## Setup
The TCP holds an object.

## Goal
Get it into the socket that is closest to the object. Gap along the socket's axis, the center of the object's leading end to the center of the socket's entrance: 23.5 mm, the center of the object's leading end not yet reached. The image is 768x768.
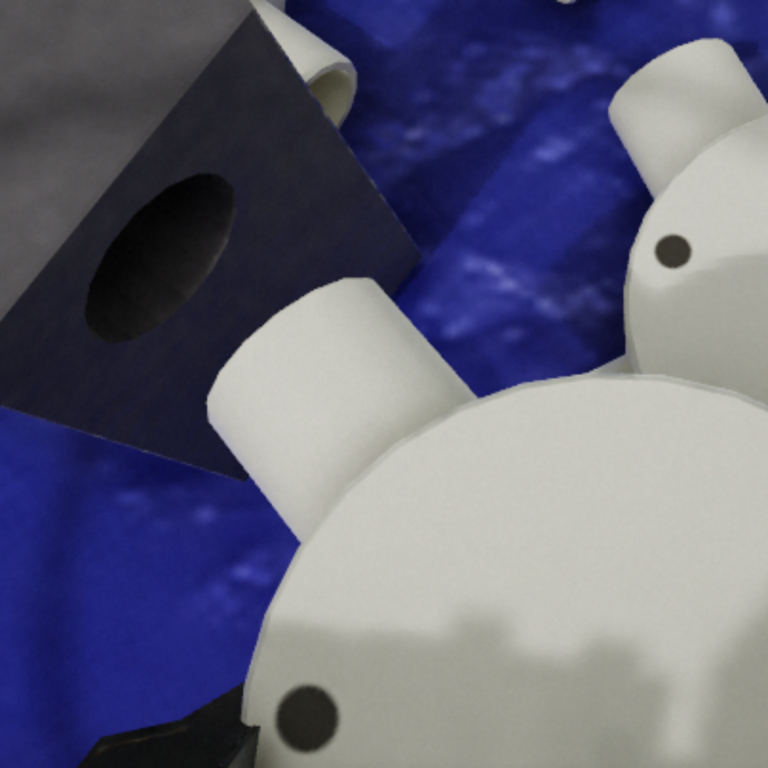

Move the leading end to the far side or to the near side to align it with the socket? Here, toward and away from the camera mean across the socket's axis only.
Far side
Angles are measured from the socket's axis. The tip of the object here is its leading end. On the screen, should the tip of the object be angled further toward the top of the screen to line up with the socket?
No
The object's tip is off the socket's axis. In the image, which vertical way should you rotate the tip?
Down
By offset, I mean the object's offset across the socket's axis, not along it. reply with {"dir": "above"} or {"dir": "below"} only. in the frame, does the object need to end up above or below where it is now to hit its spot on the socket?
{"dir": "below"}
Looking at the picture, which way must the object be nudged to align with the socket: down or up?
Down
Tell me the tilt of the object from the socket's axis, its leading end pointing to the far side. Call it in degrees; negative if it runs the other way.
0.6
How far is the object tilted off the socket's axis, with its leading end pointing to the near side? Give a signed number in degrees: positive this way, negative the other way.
-0.6
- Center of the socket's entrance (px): [164, 259]
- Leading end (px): [293, 350]
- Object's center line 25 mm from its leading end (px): [431, 518]
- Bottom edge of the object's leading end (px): [210, 421]
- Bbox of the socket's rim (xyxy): [84, 173, 236, 343]
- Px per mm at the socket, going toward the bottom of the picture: 8.1
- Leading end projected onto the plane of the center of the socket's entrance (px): [148, 236]
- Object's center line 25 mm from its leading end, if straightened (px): [463, 484]
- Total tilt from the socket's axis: 11.6°
